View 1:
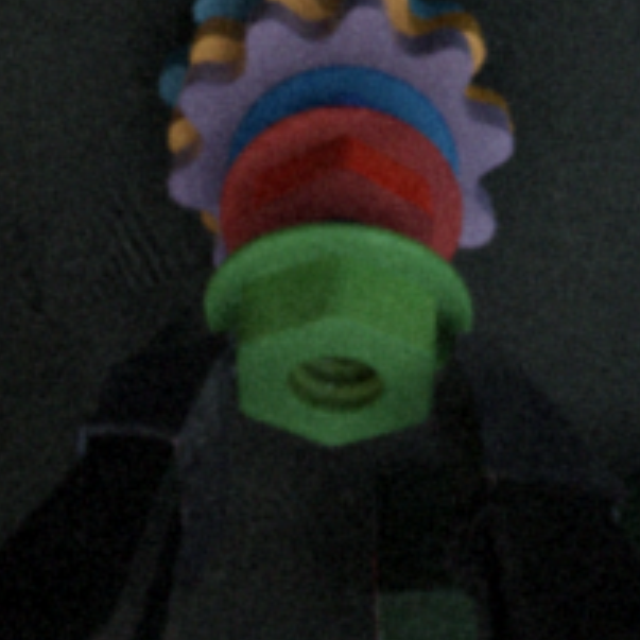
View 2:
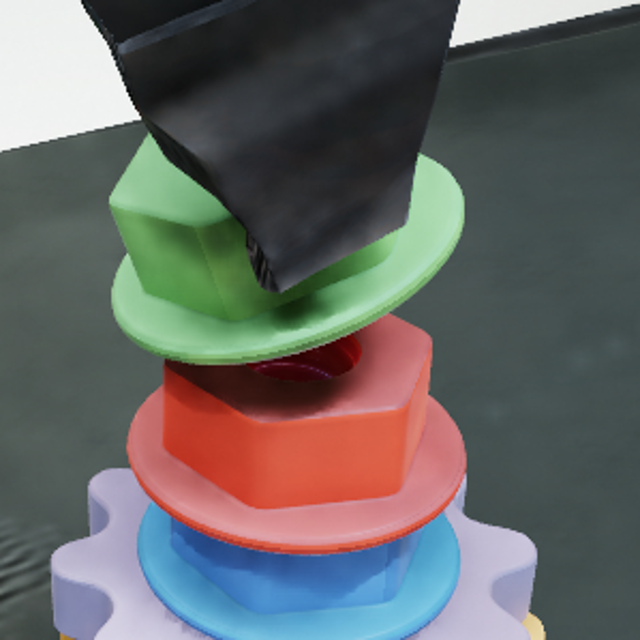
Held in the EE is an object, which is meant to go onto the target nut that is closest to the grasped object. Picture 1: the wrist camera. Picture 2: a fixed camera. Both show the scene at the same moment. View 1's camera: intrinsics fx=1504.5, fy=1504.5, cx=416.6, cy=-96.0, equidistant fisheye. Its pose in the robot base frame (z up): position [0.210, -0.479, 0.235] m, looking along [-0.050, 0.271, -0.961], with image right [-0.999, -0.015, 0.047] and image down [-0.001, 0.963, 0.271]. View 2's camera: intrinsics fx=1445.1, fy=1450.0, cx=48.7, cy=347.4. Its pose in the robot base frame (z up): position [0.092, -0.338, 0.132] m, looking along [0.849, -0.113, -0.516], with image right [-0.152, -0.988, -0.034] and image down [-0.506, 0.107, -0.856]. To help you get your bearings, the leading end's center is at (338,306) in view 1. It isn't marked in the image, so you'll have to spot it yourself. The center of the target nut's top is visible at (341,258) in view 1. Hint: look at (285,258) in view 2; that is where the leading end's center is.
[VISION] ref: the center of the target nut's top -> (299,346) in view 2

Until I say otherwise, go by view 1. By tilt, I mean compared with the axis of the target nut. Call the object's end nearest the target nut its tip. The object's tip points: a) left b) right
b

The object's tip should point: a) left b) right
a

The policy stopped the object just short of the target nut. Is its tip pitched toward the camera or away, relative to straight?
Its tip is pitched toward the camera.

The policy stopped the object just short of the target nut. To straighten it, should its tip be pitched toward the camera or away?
Its tip should be pitched away from the camera.

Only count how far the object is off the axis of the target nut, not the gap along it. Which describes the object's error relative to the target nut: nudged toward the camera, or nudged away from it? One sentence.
It's nudged away from the camera.

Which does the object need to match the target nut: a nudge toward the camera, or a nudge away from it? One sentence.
It needs a nudge toward the camera.
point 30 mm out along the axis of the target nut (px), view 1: (342,381)
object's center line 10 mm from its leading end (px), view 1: (335,367)
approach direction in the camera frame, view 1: [-0.05, -0.27, 0.96]
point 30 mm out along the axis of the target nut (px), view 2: (317,57)
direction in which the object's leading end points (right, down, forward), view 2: [0.37, 0.79, 0.49]
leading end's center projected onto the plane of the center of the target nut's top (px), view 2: (280,346)
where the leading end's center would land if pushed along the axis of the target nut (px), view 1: (338,270)
